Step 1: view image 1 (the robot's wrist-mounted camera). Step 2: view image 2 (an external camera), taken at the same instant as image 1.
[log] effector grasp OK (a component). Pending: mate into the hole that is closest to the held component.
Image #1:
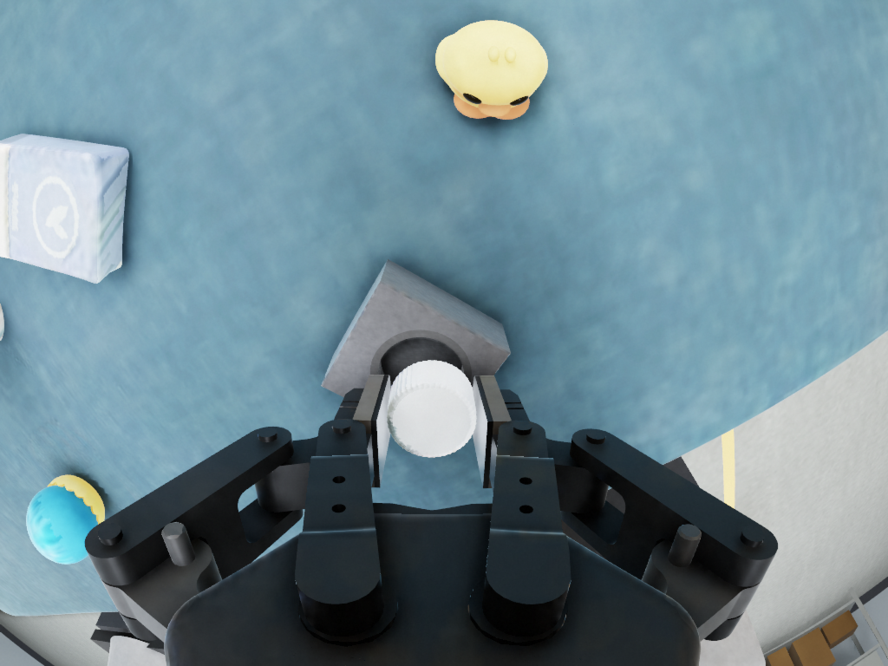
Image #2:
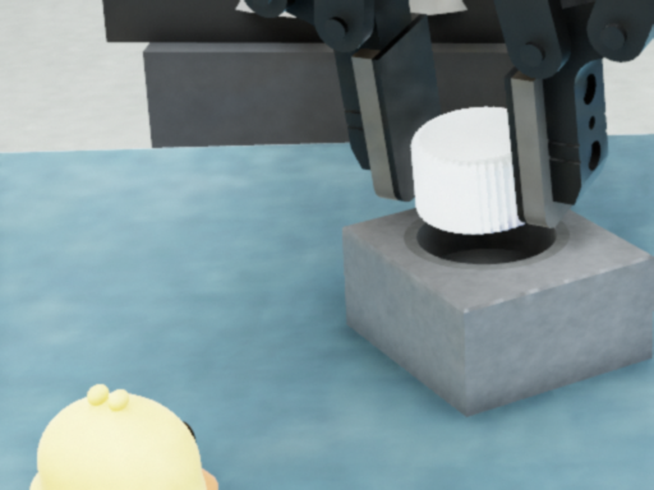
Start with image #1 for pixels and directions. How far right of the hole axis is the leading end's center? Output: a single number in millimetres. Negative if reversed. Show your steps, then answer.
Leading end at (431, 398), hole at (420, 375)
Gap along the axis ≈ 4.8 mm
Pushed straight in, it lands at (431, 390)
Its miss has a component of 11.6 px right
Scale that way ≈ 2.79 px/mm
Offset = 11.6 / 2.79 = 4.2 mm
Final answer: 4.2
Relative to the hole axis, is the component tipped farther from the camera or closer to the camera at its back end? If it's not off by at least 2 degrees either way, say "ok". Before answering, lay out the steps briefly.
If it were straight, the component would be seen about 34° from end-on
It's seen about 28° from end-on
Its back end leans 34 - 28 = 6° closer to the camera, so its leading end points farther from the camera
Final answer: closer
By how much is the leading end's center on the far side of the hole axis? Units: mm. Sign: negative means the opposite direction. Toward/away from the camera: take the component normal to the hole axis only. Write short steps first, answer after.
Image #1: leading end at (431, 398), hole at (420, 375)
Image #2: leading end at (483, 201), hole at (486, 235)
Let g be the gap along the axis, d the offset away from image #1's camera, and s the offset to the right in image #1
s ≈ 4.2 mm
In image #1 it looks 7.7 mm out along the axis: 0.52 g + 0.85 d - 0.02 s = 7.7
In image #2 it looks 7.4 mm out along the axis: 0.91 g + 0.35 d + 0.2 s = 7.4
Solving: g = 4.8 mm, d = 6.2 mm
Final answer: 6.2
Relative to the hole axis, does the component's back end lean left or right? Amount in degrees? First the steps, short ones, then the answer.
Leading end at (431, 398)
10 mm back along its center line: (431, 412)
If it were straight, that would be at (431, 415)
The difference has a component of 0.1 px right
At about 2.99 px/mm, that's 0.1 / 2.99 = 0.0 mm
Its back end leans asin(0.0 / 10) = 0° that way
Final answer: 0 degrees
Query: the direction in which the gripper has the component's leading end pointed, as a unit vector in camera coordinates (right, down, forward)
[-0.02, -0.33, 0.94]
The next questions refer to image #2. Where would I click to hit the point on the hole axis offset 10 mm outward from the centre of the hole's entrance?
(485, 193)
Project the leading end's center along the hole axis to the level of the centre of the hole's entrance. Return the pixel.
(483, 221)
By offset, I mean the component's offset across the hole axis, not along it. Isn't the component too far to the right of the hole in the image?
No
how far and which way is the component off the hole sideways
0.6 mm left
